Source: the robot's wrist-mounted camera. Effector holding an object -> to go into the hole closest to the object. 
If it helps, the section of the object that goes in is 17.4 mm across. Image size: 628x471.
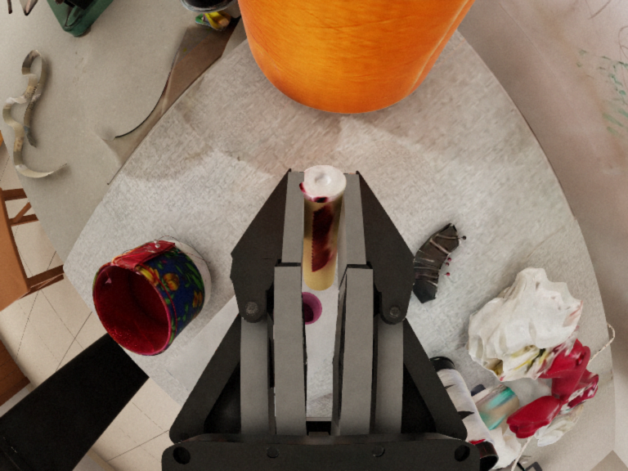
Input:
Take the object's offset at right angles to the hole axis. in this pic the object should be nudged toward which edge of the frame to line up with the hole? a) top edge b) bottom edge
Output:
b

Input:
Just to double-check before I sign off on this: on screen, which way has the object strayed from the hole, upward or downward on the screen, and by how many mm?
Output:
Upward, 8.0 mm

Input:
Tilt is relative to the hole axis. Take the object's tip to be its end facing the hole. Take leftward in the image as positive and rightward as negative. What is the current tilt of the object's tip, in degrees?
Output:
-13°

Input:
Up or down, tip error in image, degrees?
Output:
Down 8°

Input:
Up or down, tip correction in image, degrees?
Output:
Up 8°

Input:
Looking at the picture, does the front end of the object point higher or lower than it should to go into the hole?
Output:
lower
